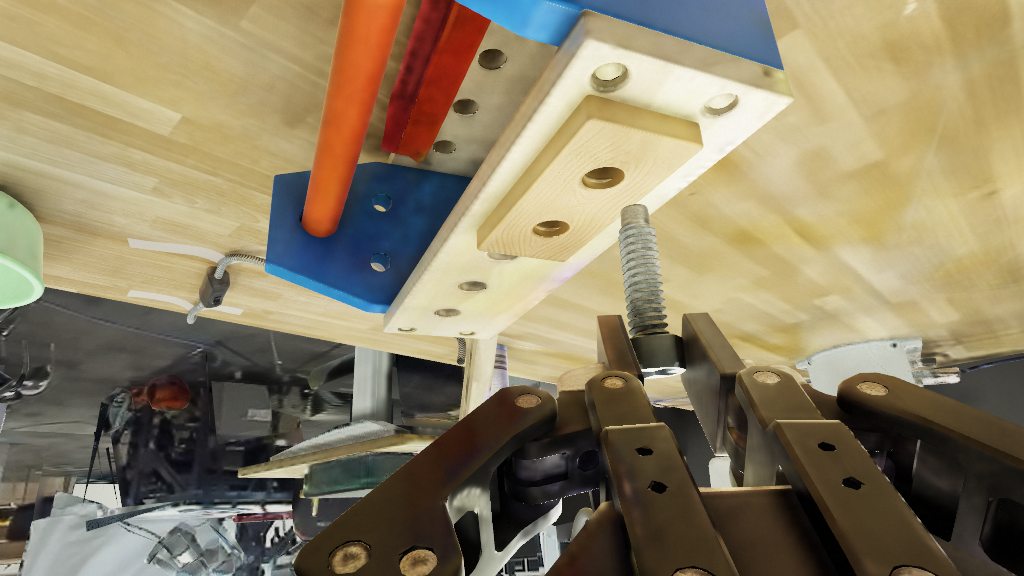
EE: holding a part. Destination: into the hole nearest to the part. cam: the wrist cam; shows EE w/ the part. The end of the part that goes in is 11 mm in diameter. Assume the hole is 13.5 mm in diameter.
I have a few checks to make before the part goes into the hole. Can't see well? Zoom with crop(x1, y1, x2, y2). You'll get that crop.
crop(520, 150, 760, 390)
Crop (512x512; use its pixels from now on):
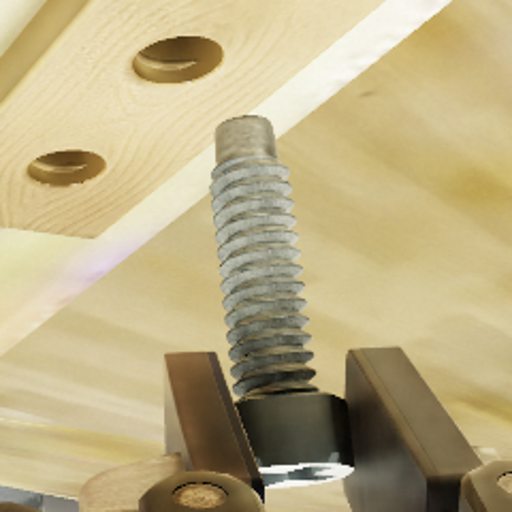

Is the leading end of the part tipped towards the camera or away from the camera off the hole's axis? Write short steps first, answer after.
If it were straight, the part would be seen about 62° from end-on
It's seen about 66° from end-on
Its tail end leans 66 - 62 = 4° away from the camera, so its leading end points towards the camera
Answer: Towards

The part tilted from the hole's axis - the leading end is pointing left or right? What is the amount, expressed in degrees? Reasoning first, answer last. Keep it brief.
Leading end at (242, 125)
50 mm back along its center line: (285, 470)
If it were straight, that would be at (292, 465)
The difference has a component of 7.8 px left
At about 7.83 px/mm, that's 7.8 / 7.83 = 1.0 mm
Its tail end leans asin(1.0 / 50) = 1° that way, so its leading end points right
Answer: Right, 1°
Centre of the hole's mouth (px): (178, 61)
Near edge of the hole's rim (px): (173, 37)
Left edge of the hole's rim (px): (132, 69)
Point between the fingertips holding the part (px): (280, 417)
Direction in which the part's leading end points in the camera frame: [-0.05, -0.95, 0.31]
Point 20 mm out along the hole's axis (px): (193, 182)
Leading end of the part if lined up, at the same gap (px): (187, 135)
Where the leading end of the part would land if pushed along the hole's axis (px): (231, 51)
